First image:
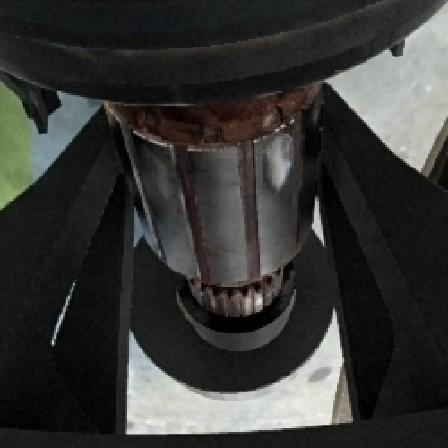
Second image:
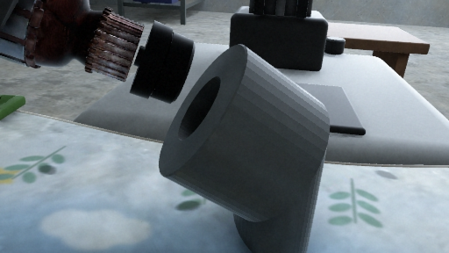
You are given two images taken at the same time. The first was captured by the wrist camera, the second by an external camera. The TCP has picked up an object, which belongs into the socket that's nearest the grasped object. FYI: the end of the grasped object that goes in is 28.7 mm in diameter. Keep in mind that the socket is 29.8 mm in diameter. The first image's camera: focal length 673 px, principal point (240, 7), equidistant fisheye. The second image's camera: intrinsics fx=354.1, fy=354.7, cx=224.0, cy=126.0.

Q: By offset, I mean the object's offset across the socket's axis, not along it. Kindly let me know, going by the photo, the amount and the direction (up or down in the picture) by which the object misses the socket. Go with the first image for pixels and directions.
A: Down, 7.8 mm
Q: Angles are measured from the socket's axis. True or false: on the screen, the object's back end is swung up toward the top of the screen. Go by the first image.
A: True
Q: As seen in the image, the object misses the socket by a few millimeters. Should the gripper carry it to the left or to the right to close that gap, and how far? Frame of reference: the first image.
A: To the left, 3.3 mm
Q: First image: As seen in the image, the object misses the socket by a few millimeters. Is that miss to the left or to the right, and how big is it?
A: To the right, 3.3 mm
